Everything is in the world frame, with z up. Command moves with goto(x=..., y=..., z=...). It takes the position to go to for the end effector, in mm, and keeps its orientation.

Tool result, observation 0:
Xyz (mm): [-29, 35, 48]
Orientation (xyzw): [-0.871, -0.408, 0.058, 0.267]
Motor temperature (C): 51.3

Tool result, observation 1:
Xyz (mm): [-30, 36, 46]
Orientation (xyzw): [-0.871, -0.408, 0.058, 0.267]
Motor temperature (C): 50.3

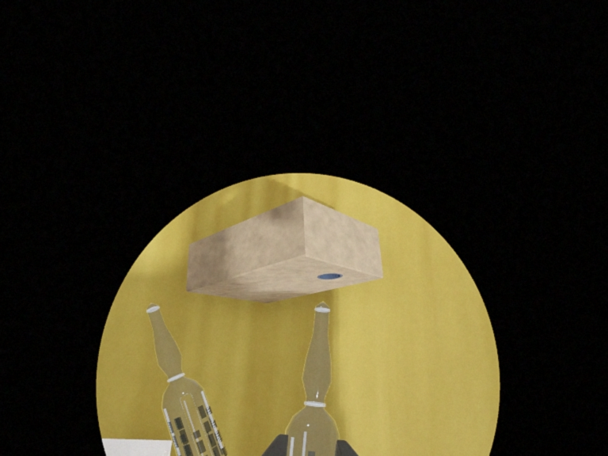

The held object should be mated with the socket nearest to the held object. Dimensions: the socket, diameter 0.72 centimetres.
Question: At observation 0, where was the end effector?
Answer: [-29, 35, 48]
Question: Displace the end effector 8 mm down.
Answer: goto(x=-30, y=36, z=38)
